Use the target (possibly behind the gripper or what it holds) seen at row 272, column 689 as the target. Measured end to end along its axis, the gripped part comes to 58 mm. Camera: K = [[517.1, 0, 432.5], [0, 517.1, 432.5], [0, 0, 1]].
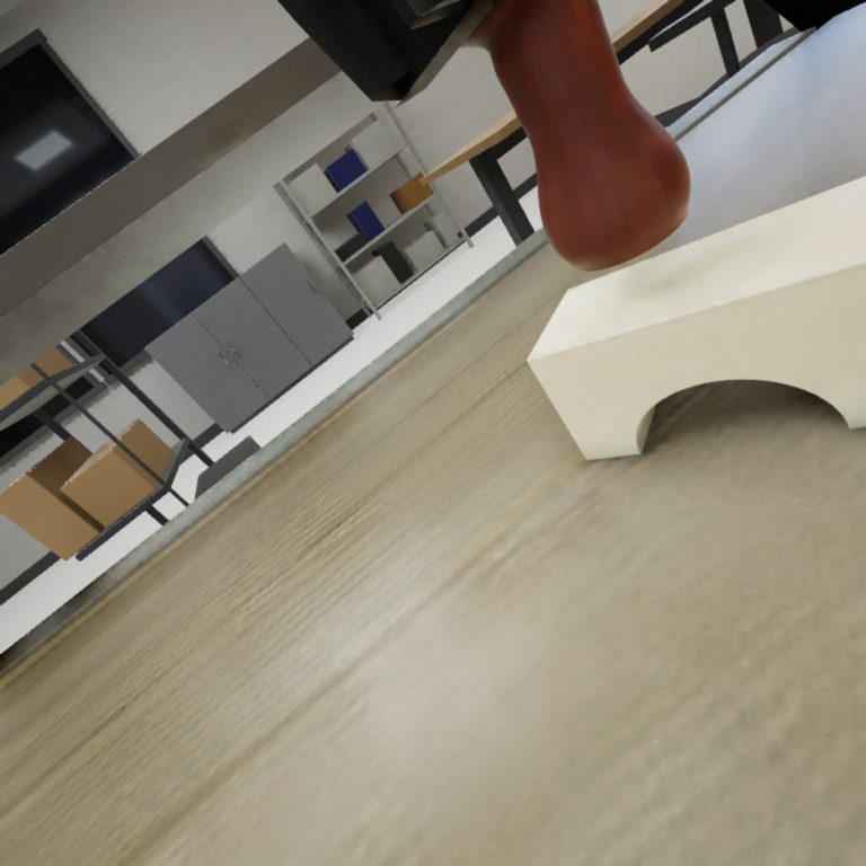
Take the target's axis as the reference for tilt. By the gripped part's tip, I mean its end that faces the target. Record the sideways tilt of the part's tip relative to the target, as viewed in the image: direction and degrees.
Left, 2°
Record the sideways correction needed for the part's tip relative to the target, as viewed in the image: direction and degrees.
Right, 2°
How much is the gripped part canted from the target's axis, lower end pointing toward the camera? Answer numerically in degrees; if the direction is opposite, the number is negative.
-3
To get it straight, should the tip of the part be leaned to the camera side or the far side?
Lean it 3° to the camera side.
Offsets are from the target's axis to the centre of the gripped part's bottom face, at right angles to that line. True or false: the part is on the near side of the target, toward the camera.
False
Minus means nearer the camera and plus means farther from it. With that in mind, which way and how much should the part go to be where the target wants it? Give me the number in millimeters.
-5.2 mm
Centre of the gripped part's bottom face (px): x=628, y=238
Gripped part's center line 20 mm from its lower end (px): x=585, y=136
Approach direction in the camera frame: [0.55, 0.73, 0.40]
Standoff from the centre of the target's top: 9.6 mm
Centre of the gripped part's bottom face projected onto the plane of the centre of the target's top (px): x=647, y=281
